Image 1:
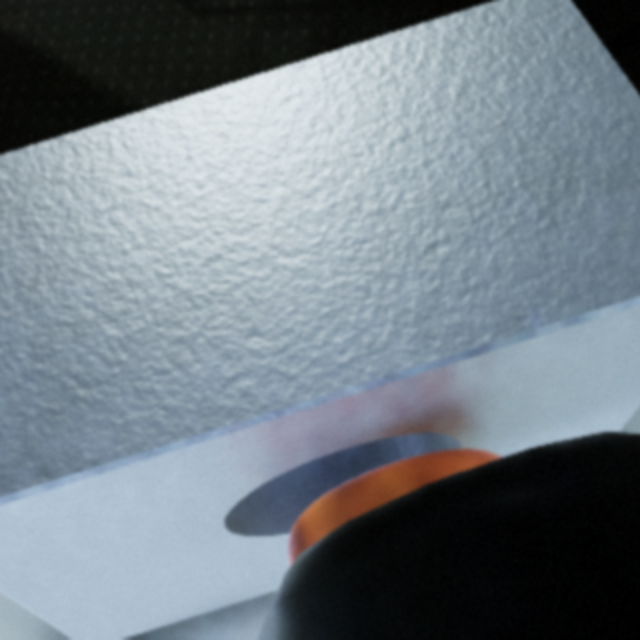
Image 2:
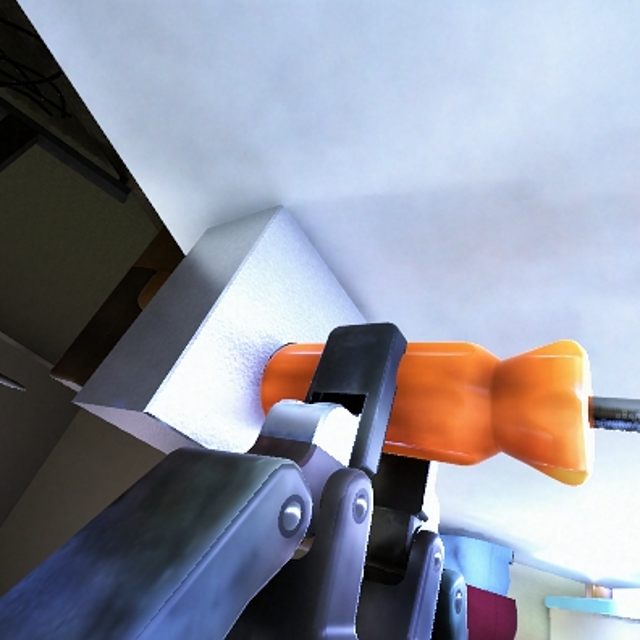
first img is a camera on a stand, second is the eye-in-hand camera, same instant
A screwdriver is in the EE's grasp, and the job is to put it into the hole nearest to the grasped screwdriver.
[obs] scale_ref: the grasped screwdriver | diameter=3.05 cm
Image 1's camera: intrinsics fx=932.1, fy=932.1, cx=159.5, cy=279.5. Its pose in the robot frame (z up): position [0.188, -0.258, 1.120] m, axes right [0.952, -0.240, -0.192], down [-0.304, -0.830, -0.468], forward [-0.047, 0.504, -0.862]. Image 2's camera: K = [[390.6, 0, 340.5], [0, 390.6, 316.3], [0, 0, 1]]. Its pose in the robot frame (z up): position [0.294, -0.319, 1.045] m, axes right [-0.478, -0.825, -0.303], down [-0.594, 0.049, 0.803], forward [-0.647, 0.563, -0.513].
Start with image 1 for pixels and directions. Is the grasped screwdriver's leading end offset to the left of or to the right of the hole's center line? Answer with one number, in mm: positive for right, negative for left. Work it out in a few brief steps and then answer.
Leading end at [392, 490], hole at [342, 488]
Gap along the axis ≈ 3.0 mm
Pushed straight in, it lands at [383, 468]
Its miss has a component of 45.5 px right
Scale that way ≈ 7.85 px/mm
Offset = 45.5 / 7.85 = 5.8 mm
Answer: 5.8

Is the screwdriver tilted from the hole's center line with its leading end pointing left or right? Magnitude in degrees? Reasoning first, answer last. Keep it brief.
Leading end at [392, 490]
10 mm back along its center line: [424, 568]
If it were straight, that would be at [424, 568]
The difference has a component of 0.1 px left
At about 8.45 px/mm, that's 0.1 / 8.45 = 0.0 mm
Its tail end leans asin(0.0 / 10) = 0° that way
Answer: 0°

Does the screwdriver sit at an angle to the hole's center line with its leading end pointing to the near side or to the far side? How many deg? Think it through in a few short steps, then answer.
Leading end at [392, 490]
10 mm back along its center line: [424, 568]
If it were straight, that would be at [424, 568]
The difference has a component of 0.2 px to the near side
At about 1.46 px/mm, that's 0.2 / 1.46 = 0.1 mm
Its tail end leans asin(0.1 / 10) = 1° that way, so its leading end points to the far side
Answer: 1° to the far side

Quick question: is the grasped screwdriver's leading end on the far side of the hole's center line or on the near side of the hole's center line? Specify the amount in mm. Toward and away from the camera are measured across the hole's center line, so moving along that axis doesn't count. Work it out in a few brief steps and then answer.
Image 1: leading end at [392, 490], hole at [342, 488]
Image 2: leading end at [287, 388], hole at [293, 387]
Let g be the gap along the axis, d the offset away from image 1's camera, and s the offset to the right in image 1
s ≈ 5.8 mm
In image 1 it looks 2.1 mm out along the axis: 0.97 g + 0.26 d - 0.01 s = 2.1
In image 2 it looks 0.5 mm across the axis (down is positive): -0.94 d - 0.35 s = 0.5
Solving: g = 2.9 mm, d = -2.7 mm
Answer: 2.7 mm to the near side
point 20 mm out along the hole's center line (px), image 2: [339, 389]
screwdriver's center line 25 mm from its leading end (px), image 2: [347, 392]
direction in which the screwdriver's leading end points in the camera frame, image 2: [-0.81, 0.05, 0.58]
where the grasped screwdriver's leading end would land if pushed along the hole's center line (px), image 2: [281, 387]

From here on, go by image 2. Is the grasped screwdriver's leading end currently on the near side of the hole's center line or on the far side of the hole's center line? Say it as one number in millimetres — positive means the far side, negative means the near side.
-6.4

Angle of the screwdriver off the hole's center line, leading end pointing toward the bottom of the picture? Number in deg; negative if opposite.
-1
